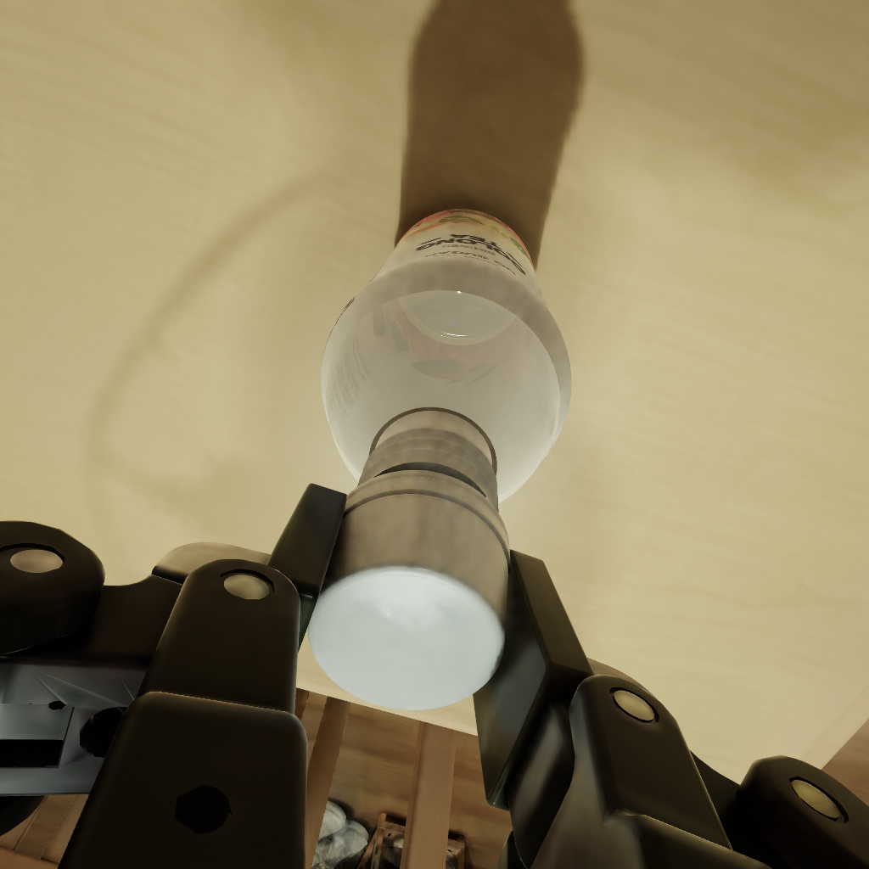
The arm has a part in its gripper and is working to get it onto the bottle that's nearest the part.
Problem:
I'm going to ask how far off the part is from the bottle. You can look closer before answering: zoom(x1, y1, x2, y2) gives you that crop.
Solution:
zoom(290, 400, 580, 690)
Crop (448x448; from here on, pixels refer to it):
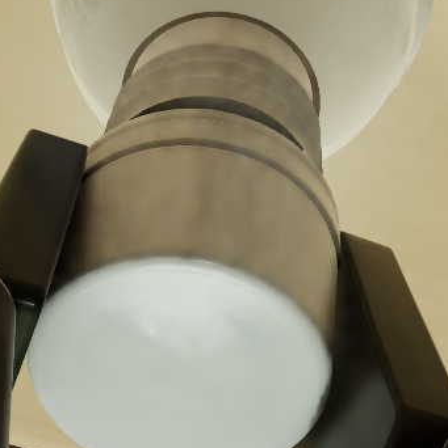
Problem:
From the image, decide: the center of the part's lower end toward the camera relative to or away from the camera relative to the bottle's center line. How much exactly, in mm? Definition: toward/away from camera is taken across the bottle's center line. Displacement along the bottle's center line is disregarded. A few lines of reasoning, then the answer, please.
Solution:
Leading end at (198, 227), bottle at (206, 190)
Gap along the axis ≈ 0.5 mm
Pushed straight on, it lands at (198, 225)
Its miss has a component of 35.2 px away from the camera
Scale that way ≈ 7.02 px/mm
Offset = 35.2 / 7.02 = 5.0 mm
Answer: Away, 5.0 mm
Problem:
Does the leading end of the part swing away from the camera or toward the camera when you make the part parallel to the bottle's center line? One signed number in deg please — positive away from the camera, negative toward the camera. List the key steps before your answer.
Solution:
If it were straight, the part would be seen about 37° from end-on
It's seen about 38° from end-on
Its tail end leans 38 - 37 = 1° away from the camera, so its leading end points toward the camera
Answer: 1
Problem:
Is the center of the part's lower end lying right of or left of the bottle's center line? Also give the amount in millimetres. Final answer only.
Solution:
Left, 0.3 mm
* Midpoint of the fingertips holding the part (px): (184, 262)
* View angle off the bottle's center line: 35°
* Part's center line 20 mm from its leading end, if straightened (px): (178, 351)
